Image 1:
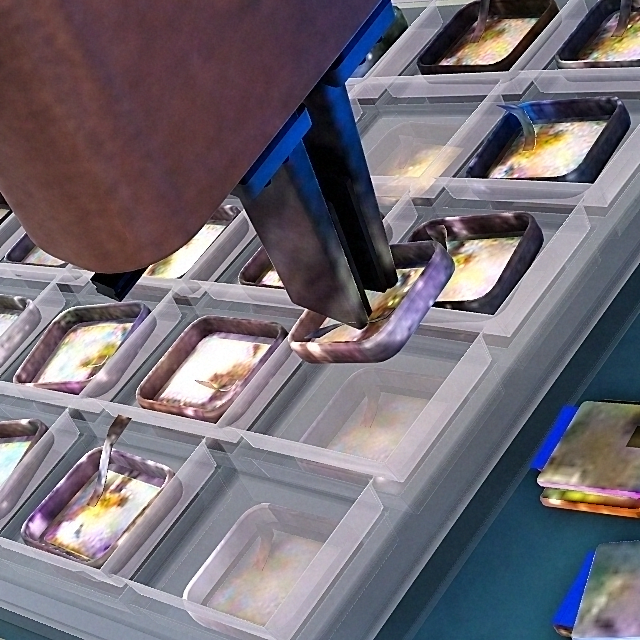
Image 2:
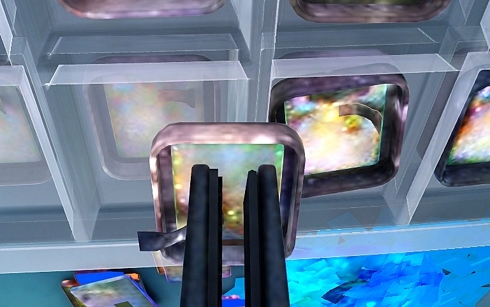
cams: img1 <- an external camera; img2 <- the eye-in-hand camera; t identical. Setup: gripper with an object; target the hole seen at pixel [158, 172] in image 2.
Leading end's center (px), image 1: (380, 314)
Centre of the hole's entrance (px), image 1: (352, 378)
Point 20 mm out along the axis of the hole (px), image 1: (318, 329)
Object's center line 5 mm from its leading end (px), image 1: (370, 302)
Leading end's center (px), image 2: (227, 187)
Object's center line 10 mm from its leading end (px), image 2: (227, 211)
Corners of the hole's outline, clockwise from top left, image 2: (41, 84), (250, 79), (240, 233), (90, 241)
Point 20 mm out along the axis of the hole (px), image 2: (156, 229)
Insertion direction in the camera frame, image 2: [-0.09, -0.72, 0.69]
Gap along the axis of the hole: 6.4 mm
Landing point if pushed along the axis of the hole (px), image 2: (225, 170)
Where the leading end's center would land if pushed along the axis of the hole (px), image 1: (391, 330)
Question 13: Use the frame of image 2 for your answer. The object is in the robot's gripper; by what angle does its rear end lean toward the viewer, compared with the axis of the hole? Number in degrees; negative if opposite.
9
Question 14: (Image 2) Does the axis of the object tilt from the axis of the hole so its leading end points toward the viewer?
No
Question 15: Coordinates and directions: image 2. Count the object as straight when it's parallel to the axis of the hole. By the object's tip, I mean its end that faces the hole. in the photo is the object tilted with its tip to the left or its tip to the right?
right
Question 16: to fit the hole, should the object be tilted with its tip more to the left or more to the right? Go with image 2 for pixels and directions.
left
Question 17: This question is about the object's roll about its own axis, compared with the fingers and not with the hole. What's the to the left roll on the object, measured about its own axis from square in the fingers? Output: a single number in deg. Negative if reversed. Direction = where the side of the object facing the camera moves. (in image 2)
1
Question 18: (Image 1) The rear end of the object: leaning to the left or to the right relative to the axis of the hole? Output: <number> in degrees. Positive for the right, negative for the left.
-8
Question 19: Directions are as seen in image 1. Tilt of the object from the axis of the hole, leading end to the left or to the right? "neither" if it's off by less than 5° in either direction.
Right
